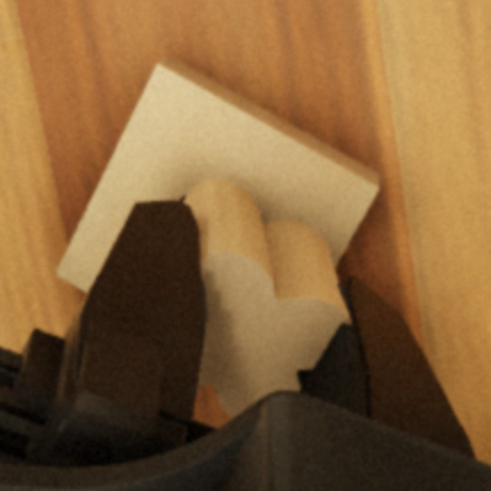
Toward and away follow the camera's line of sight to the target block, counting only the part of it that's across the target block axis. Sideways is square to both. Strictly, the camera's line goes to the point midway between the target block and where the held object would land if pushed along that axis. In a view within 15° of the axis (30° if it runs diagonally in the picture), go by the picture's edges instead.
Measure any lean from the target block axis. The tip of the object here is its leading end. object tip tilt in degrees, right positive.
-14

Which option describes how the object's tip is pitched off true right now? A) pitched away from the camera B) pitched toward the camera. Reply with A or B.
B

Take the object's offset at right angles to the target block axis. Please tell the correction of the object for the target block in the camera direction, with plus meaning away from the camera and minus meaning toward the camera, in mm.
-1 mm

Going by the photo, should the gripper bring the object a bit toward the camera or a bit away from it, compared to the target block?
A bit toward the camera, 1 mm.

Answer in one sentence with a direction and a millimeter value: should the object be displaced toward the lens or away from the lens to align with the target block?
It should be displaced 1 mm toward the lens.

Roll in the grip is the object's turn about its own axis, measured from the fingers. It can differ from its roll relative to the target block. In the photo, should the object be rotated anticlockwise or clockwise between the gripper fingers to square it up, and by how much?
It should be rotated 7° anticlockwise between the fingers.

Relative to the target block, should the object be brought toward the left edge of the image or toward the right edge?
It should be brought toward the left edge.

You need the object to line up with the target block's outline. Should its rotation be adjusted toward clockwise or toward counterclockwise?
It should be adjusted toward counterclockwise.
